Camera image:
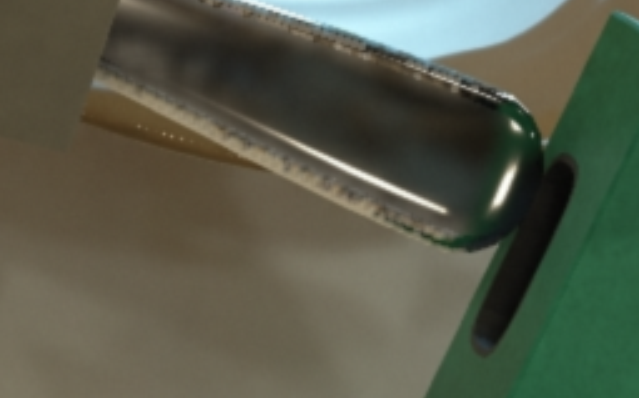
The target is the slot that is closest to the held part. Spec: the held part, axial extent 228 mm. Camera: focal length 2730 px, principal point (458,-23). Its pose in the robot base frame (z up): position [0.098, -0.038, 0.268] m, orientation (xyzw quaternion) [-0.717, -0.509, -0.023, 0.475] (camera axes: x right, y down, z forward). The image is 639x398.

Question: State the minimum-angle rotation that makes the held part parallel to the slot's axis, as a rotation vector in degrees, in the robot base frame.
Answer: [0, 0, 0]
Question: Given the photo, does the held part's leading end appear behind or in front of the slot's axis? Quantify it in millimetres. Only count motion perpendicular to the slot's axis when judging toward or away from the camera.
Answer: 3 mm behind
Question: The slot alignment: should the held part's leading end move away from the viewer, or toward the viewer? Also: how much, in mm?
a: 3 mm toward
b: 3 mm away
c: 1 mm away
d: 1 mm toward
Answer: a
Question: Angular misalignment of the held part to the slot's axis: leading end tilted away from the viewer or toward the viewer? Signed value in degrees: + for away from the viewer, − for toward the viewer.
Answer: 0
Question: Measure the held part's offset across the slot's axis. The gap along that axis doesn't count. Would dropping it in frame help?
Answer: Yes
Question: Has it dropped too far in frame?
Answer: No
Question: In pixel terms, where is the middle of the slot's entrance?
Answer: (524,255)
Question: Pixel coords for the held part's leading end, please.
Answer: (530,194)
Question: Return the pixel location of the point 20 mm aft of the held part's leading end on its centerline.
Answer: (376,130)
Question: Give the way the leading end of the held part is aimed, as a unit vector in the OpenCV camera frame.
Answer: [0.86, 0.39, 0.33]
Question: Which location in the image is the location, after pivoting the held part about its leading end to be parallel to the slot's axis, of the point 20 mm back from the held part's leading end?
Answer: (377,129)
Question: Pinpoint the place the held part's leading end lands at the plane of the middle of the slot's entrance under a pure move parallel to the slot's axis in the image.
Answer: (537,197)
